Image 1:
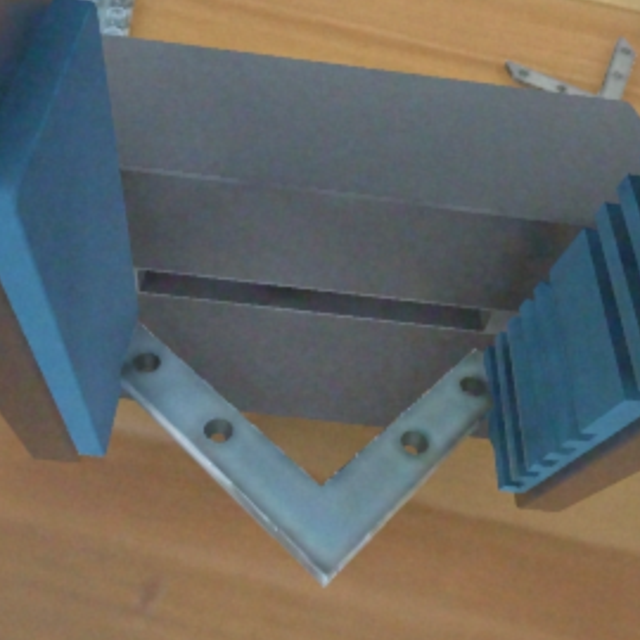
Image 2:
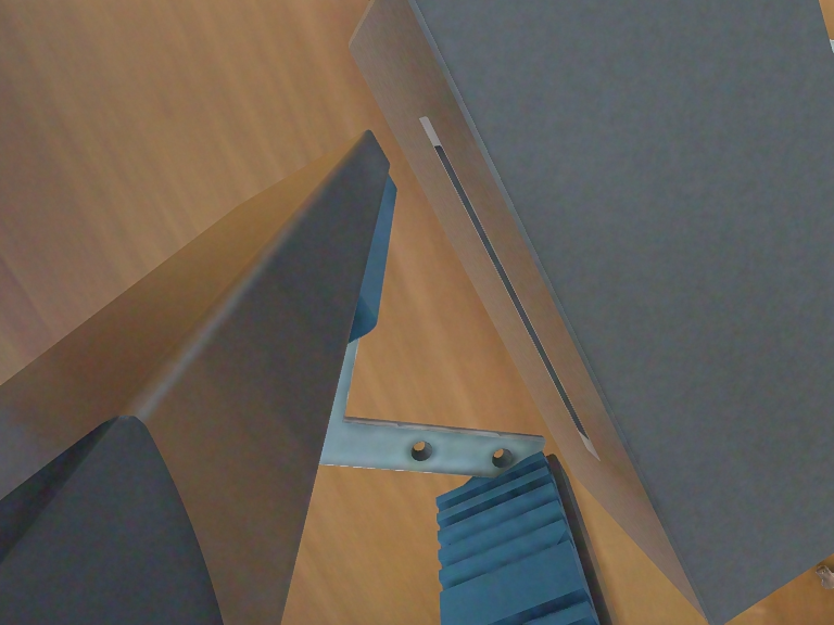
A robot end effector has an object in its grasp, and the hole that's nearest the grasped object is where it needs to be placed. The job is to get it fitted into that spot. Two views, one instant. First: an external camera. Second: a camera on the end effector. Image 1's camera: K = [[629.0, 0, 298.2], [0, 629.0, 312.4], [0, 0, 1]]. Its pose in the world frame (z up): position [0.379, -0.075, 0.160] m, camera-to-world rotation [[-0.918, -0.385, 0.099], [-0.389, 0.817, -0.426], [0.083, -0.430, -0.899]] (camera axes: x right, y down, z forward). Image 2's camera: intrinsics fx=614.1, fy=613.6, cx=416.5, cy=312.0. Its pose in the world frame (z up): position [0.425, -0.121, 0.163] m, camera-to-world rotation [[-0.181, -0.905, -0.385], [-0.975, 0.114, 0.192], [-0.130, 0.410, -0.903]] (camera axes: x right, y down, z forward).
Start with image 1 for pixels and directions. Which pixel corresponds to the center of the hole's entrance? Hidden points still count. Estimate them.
[314, 301]
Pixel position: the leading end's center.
[311, 338]
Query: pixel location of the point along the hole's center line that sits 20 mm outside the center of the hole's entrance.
[309, 403]
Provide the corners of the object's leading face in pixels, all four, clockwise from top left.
[129, 318], [483, 347], [478, 357], [129, 328]
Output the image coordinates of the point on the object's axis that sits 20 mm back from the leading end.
[318, 457]
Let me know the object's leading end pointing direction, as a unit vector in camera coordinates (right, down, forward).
[-0.03, -0.68, 0.73]
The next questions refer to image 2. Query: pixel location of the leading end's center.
[472, 327]
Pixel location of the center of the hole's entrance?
[517, 303]
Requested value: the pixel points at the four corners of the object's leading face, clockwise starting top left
[380, 188], [382, 189], [550, 445], [545, 440]
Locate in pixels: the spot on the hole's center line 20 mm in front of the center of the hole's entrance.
[406, 369]
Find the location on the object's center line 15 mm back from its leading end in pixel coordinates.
[392, 383]
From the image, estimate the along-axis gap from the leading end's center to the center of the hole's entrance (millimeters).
8
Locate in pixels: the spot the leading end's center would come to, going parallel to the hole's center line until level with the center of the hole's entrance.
[515, 301]
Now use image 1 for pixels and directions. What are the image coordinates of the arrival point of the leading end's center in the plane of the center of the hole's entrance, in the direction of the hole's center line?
[313, 301]
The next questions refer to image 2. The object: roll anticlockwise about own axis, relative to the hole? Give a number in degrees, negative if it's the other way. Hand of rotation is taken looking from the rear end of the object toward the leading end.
-2
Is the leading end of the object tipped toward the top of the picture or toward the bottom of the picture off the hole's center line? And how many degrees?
4 degrees up
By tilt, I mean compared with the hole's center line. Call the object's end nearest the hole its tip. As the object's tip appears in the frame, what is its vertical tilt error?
Tip tilted up
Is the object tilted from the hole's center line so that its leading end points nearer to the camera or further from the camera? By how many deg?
2 degrees nearer
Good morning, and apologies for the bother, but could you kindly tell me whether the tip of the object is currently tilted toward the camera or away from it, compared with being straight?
Toward
